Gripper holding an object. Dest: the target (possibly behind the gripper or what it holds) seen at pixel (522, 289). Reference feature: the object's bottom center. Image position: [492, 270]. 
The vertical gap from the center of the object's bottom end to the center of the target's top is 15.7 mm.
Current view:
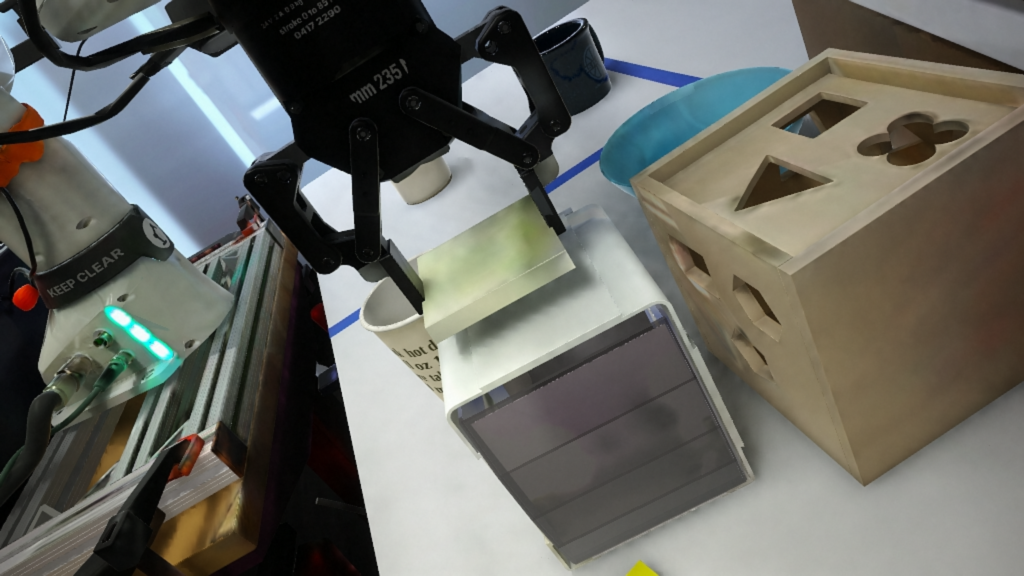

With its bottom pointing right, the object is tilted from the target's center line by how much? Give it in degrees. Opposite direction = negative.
1
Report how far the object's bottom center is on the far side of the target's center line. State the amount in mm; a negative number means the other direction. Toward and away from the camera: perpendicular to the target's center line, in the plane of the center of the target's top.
5.5
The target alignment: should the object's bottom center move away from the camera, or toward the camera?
Toward
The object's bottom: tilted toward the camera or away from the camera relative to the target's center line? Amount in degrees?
Toward, 1°
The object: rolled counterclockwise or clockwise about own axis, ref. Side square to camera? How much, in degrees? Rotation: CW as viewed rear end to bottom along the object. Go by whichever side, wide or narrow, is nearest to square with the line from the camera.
Clockwise, 7°
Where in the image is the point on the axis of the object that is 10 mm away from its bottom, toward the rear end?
[483, 255]
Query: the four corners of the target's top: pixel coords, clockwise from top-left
[448, 271], [561, 208], [623, 313], [470, 394]
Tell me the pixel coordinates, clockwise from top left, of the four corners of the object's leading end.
[426, 272], [539, 205], [575, 267], [436, 347]
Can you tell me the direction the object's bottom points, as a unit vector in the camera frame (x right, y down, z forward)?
[0.48, 0.74, 0.48]
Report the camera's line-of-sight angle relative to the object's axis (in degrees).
64°
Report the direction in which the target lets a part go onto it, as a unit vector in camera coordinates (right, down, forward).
[0.46, 0.73, 0.50]
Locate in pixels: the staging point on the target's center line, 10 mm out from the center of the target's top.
[513, 274]
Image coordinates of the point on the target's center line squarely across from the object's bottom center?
[508, 266]
